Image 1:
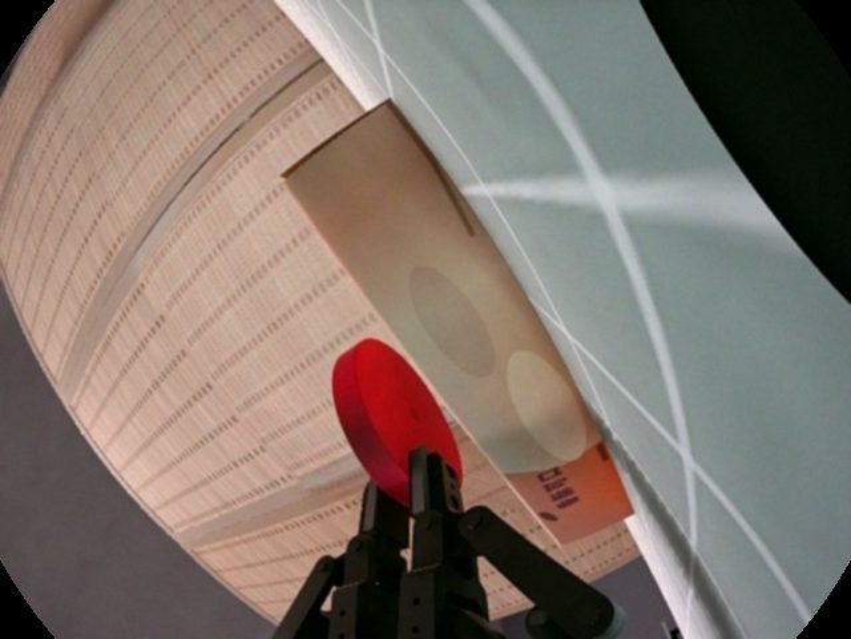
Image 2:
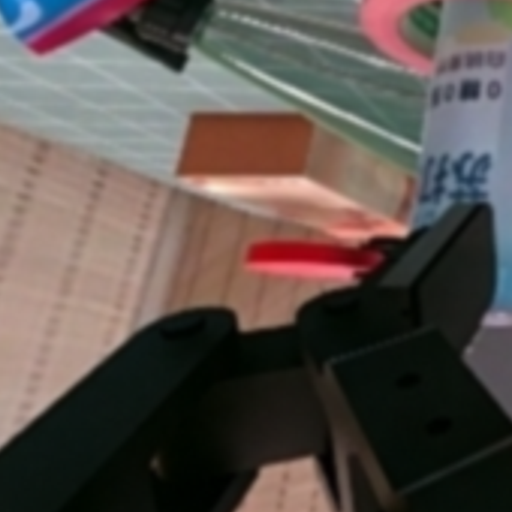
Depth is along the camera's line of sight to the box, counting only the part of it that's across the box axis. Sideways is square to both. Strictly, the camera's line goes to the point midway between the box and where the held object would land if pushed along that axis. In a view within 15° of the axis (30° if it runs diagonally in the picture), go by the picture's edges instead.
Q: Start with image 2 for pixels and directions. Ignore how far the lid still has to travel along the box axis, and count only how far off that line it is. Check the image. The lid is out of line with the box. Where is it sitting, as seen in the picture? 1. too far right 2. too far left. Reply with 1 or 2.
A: 1
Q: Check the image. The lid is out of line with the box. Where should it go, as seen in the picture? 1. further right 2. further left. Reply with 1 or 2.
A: 2
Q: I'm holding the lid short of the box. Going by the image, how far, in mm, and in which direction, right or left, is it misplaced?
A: 3 mm, right
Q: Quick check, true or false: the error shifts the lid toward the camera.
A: False
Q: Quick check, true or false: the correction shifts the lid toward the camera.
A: True
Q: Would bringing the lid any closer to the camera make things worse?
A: No
